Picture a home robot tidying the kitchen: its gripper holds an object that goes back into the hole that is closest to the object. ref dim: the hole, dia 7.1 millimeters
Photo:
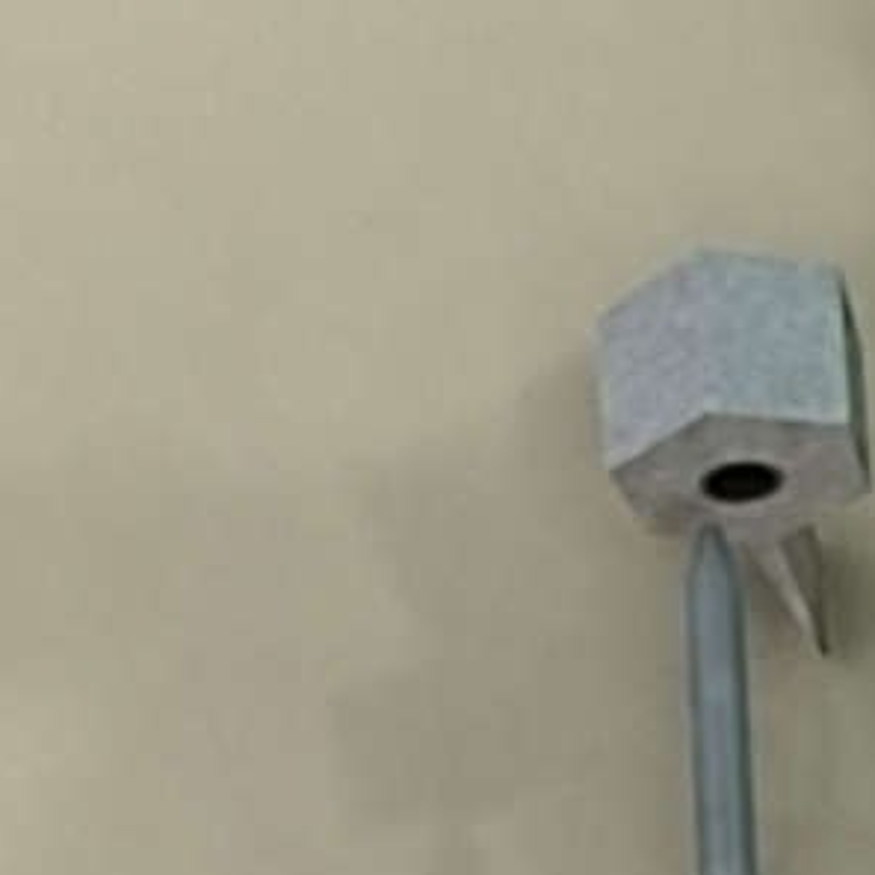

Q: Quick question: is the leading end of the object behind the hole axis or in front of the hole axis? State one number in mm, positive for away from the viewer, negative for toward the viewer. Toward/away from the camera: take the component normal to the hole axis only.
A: 1.9
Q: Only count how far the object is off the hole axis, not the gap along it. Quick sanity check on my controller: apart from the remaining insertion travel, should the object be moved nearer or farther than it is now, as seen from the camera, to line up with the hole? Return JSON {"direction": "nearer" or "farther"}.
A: {"direction": "nearer"}
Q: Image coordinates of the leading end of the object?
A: (709,527)
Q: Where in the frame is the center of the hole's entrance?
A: (741,482)
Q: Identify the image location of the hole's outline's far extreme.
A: (742,500)
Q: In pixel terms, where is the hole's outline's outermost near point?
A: (740,463)
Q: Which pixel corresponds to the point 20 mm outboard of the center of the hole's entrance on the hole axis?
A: (754,683)
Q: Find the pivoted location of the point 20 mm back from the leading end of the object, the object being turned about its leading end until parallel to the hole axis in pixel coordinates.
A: (722,725)
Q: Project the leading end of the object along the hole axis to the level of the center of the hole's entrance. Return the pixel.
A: (707,495)
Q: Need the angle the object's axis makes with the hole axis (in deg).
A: 2
